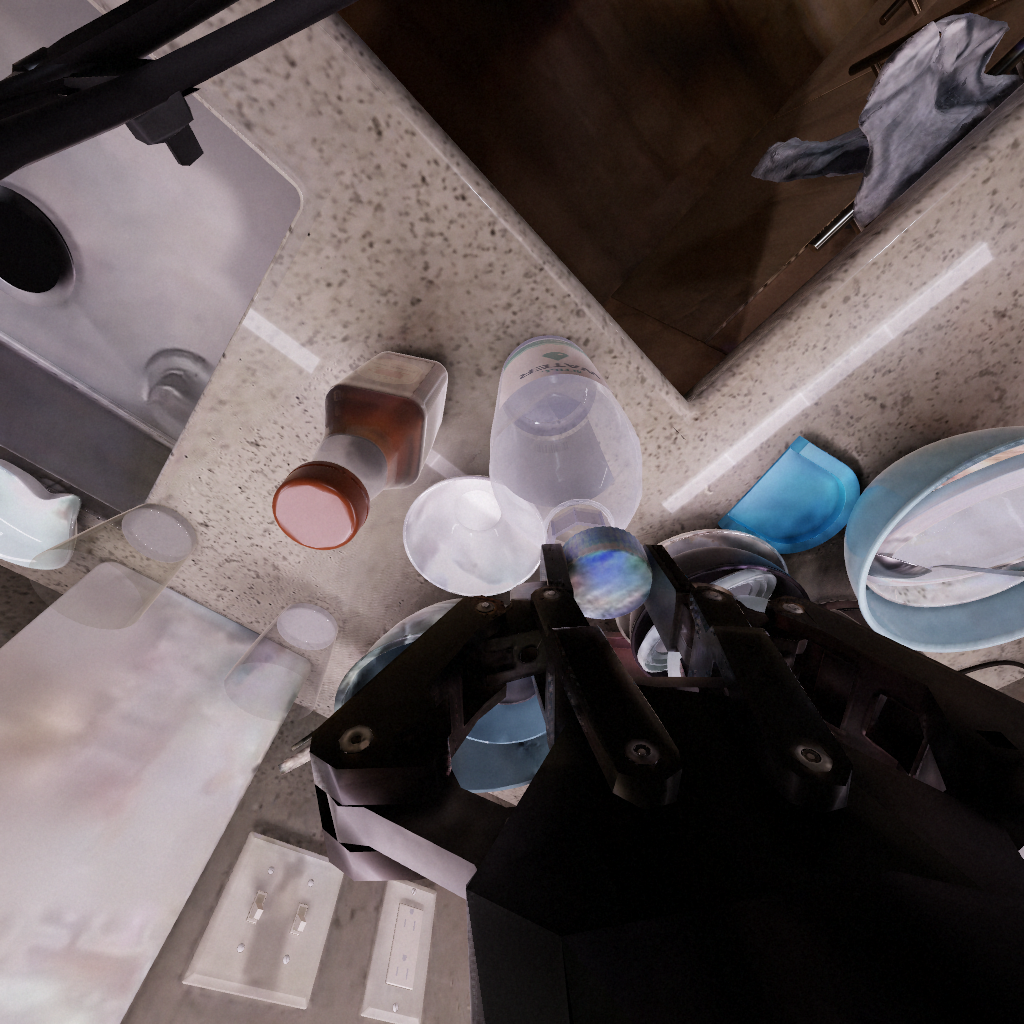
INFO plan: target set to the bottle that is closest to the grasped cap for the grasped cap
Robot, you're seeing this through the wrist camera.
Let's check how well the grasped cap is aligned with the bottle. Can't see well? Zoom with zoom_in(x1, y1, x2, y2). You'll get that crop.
zoom_in(510, 460, 710, 660)
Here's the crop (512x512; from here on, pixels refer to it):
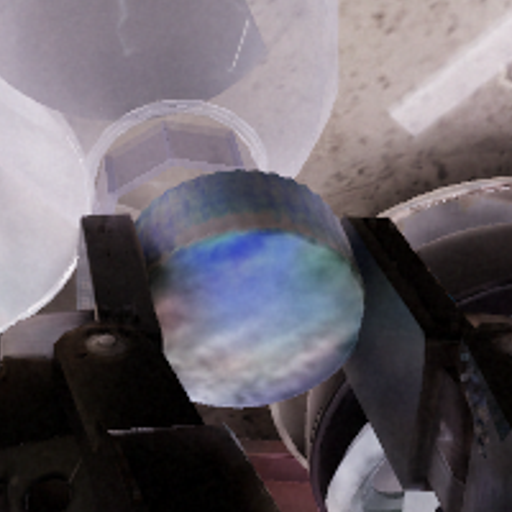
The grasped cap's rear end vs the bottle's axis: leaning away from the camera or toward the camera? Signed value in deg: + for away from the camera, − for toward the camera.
1
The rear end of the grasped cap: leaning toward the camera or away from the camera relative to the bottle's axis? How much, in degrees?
Away, 1 degree
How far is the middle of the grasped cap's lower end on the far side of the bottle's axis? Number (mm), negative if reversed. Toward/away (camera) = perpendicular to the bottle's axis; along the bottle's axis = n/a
4
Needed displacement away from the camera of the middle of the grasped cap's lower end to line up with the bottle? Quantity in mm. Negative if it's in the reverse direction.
-4
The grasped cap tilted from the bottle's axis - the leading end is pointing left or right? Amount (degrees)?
0 degrees
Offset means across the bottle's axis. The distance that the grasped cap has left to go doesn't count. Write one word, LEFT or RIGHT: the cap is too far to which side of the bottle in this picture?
RIGHT
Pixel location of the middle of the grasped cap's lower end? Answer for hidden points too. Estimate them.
[231, 261]
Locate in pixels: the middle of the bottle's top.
[186, 235]
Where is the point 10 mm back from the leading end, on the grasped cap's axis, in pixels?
[242, 305]
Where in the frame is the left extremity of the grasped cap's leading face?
[120, 284]
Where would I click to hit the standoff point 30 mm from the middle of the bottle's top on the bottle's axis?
[217, 373]
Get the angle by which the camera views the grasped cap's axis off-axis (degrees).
39 degrees
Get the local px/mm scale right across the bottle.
6.8
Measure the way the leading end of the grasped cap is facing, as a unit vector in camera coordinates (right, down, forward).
[0.01, -0.52, 0.85]
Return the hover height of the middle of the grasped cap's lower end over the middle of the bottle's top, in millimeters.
4 mm
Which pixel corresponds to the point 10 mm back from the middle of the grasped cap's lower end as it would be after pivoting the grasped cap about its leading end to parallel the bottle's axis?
[242, 304]
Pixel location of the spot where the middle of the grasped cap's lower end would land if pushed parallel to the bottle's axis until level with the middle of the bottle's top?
[227, 246]
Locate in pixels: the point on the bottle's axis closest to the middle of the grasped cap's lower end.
[190, 249]
